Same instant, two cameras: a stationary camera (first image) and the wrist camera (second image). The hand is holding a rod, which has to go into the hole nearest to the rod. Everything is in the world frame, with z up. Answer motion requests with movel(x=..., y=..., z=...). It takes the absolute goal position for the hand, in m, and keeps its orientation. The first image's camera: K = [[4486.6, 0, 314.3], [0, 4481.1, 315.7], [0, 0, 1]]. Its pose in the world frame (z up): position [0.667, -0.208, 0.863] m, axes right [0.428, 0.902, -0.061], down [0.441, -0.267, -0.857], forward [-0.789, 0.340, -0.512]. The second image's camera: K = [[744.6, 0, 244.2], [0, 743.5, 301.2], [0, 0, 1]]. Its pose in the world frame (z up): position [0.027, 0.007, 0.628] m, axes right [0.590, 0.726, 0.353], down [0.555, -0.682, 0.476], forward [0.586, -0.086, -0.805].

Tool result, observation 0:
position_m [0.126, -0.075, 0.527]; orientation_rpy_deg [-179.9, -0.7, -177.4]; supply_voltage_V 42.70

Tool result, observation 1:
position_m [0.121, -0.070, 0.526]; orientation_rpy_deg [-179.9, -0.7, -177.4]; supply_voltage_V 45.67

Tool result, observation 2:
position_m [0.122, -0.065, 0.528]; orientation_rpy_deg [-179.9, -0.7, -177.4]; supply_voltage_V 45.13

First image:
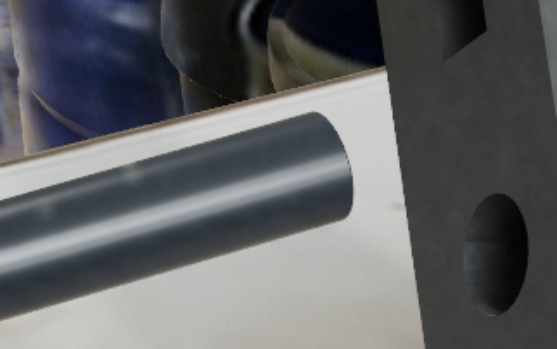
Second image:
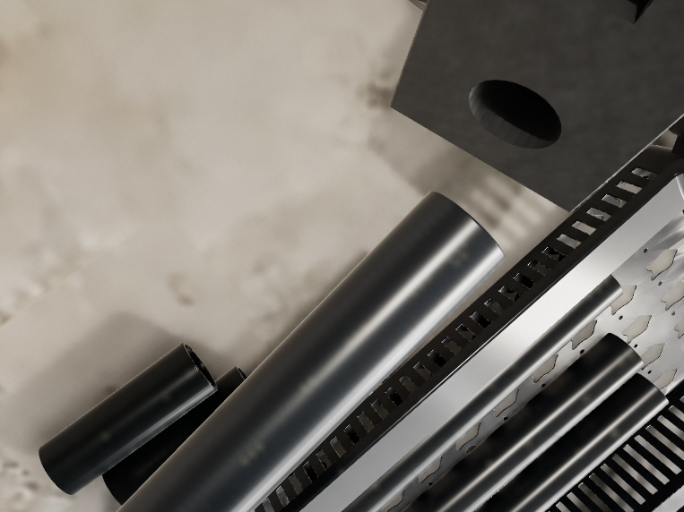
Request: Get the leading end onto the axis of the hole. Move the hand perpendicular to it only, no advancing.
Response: movel(x=0.128, y=-0.069, z=0.518)
